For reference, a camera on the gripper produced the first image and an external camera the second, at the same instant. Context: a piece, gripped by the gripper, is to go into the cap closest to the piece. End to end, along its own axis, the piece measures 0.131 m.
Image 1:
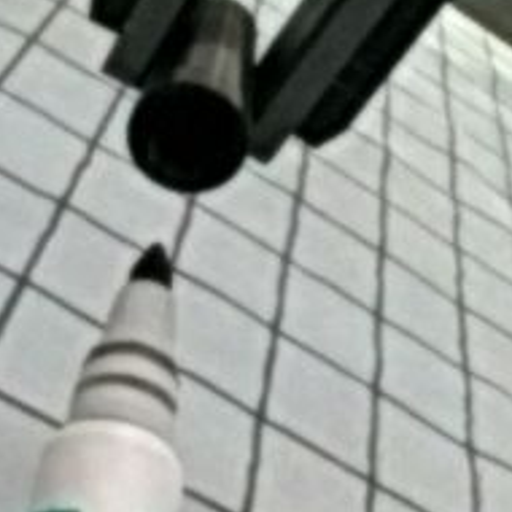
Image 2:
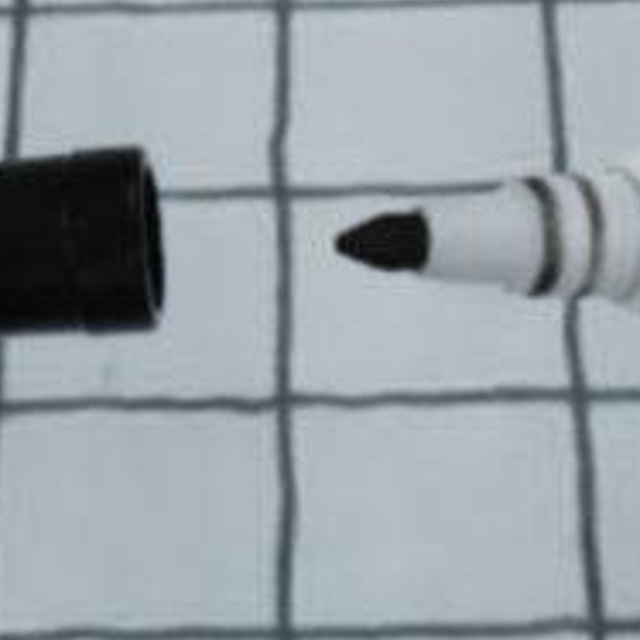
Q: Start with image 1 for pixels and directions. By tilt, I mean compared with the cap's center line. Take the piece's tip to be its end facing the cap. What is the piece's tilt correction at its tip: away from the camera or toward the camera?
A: The tip needs 22° away from the camera.

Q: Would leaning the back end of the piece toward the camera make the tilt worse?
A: No

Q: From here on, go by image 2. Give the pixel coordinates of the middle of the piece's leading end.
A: (336, 244)

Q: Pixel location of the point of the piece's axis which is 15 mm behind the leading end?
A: (485, 239)

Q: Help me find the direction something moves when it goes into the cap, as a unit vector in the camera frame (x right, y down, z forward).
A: [-1.00, 0.07, 0.02]

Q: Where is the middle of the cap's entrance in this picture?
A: (153, 238)

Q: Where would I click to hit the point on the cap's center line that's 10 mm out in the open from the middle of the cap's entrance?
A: (269, 230)

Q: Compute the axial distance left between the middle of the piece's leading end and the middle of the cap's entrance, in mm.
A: 15.8

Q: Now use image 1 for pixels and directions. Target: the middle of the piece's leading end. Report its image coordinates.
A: (158, 245)

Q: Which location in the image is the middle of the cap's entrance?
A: (187, 141)

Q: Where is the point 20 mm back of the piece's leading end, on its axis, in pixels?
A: (129, 381)

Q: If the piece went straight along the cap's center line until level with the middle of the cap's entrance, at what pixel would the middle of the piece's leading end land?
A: (172, 188)

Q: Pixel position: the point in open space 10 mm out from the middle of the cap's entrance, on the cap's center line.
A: (178, 173)

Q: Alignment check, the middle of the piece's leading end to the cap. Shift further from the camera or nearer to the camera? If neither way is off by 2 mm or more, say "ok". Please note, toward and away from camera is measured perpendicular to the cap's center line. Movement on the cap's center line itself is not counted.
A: Nearer

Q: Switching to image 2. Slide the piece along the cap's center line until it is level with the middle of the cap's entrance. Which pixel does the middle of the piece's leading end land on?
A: (163, 256)

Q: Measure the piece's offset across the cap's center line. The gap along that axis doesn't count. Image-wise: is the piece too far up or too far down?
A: Too far down

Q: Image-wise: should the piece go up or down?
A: Up
